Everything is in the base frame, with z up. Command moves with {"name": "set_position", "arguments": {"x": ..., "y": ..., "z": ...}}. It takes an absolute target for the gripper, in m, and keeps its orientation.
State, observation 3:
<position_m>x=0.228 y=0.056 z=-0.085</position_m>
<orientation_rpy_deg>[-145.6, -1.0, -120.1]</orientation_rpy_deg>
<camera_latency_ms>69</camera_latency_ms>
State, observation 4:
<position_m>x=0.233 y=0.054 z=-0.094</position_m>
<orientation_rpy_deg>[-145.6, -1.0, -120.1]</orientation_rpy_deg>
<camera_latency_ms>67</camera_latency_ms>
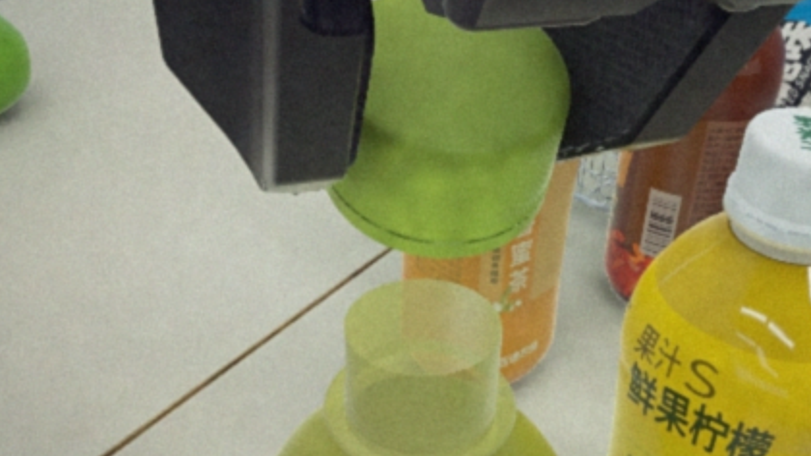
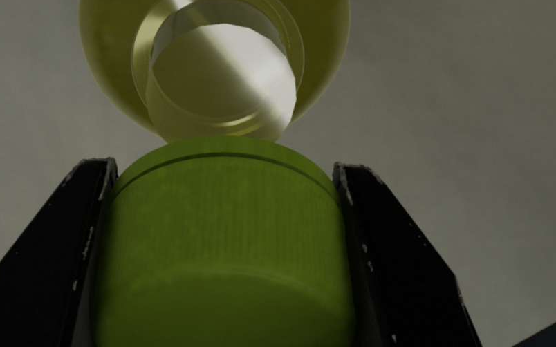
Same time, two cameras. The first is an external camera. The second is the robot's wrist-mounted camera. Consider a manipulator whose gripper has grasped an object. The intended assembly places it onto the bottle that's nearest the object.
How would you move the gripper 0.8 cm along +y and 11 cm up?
{"name": "set_position", "arguments": {"x": 0.233, "y": 0.062, "z": 0.016}}
